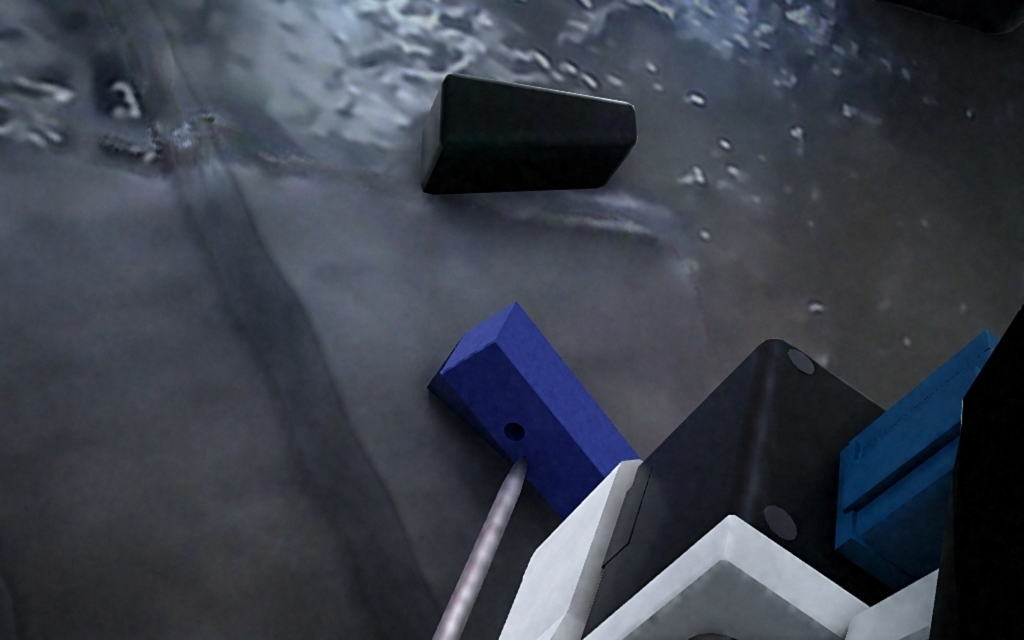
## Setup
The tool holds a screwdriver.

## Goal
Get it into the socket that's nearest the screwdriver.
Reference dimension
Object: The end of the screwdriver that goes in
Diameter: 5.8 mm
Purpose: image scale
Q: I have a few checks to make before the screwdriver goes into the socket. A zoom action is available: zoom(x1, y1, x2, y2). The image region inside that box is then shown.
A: zoom(470, 390, 610, 530)
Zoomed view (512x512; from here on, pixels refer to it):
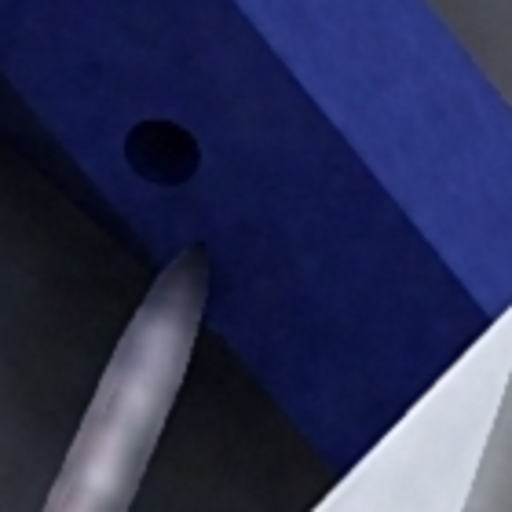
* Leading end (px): [199, 247]
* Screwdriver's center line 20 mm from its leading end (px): [138, 391]
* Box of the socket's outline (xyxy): [123, 119, 201, 186]
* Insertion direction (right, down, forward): [0.24, -0.45, 0.86]
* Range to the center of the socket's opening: 28.3 cm
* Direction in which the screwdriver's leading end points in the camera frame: [0.25, -0.43, 0.87]
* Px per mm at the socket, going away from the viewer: 9.6
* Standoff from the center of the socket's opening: 5.8 mm
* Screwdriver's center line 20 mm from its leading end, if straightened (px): [139, 396]
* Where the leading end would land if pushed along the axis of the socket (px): [215, 207]
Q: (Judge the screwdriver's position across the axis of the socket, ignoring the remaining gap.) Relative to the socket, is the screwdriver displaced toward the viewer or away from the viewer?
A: Away from the viewer
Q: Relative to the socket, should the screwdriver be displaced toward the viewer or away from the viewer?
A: Toward the viewer
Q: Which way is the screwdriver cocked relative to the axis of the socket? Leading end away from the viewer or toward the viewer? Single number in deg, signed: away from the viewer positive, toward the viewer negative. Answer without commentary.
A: 1
